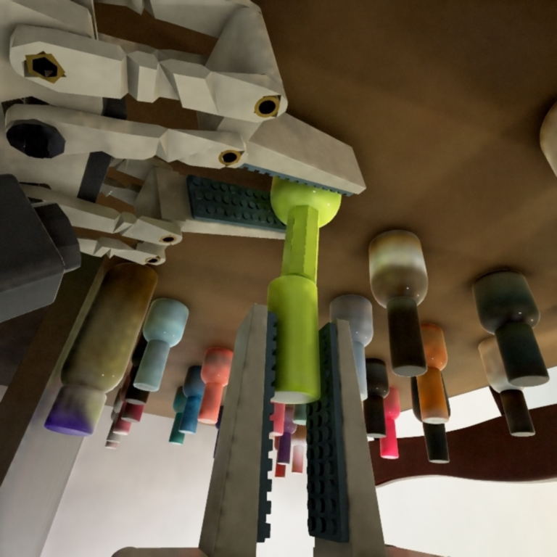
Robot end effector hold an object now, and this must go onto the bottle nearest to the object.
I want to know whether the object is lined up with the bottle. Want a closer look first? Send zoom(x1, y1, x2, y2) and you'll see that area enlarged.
zoom(210, 250, 410, 450)
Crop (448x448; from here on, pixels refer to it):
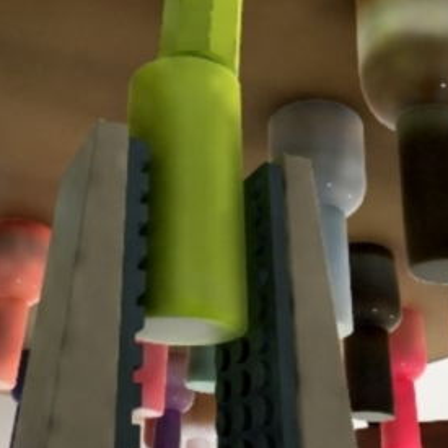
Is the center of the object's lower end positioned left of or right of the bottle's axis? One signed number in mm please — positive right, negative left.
-2
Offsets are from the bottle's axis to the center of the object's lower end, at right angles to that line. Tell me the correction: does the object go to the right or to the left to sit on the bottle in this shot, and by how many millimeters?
To the right, 2 millimeters
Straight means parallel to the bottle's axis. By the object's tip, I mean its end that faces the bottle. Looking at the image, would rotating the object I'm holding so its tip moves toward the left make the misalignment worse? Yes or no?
Yes
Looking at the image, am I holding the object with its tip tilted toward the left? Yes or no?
Yes
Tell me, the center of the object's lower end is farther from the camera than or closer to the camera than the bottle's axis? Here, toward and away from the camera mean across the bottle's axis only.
Closer
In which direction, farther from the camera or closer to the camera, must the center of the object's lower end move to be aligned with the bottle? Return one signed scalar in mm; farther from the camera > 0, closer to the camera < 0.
2
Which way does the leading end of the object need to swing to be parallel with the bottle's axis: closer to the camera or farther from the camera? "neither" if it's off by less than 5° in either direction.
neither
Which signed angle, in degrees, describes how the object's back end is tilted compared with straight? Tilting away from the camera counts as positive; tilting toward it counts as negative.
+3°
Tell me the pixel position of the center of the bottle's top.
[197, 73]
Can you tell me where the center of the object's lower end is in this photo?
[184, 83]
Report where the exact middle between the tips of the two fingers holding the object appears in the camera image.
[180, 189]
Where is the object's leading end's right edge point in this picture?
[239, 84]
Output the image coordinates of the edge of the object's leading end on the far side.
[182, 109]
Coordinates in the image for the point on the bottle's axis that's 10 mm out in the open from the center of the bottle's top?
[193, 129]
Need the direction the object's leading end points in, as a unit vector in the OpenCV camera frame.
[0.04, -0.85, 0.52]
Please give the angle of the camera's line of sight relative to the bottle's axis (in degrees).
56°
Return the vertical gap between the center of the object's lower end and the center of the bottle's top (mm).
3 mm
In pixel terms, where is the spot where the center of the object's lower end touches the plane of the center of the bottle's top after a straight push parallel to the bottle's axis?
[185, 66]
